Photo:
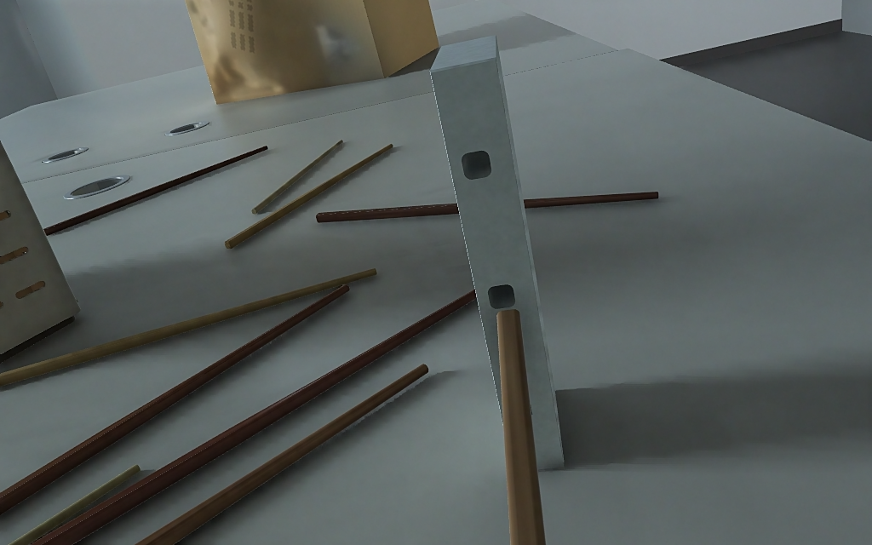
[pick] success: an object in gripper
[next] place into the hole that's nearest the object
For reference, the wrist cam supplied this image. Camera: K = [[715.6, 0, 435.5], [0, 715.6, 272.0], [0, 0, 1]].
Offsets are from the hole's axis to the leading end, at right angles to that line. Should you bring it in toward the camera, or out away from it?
In toward the camera
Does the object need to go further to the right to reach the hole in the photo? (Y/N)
N
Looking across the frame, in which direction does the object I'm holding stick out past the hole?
To the right.
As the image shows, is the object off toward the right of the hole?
Yes
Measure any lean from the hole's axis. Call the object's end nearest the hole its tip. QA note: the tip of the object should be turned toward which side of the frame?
Right
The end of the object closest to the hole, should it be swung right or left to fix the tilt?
It should be swung right.
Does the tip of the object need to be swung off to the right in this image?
Yes.
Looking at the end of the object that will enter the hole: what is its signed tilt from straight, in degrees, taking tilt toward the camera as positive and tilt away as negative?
4°
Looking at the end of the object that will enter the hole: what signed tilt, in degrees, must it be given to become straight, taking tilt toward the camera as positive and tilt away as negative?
-4°
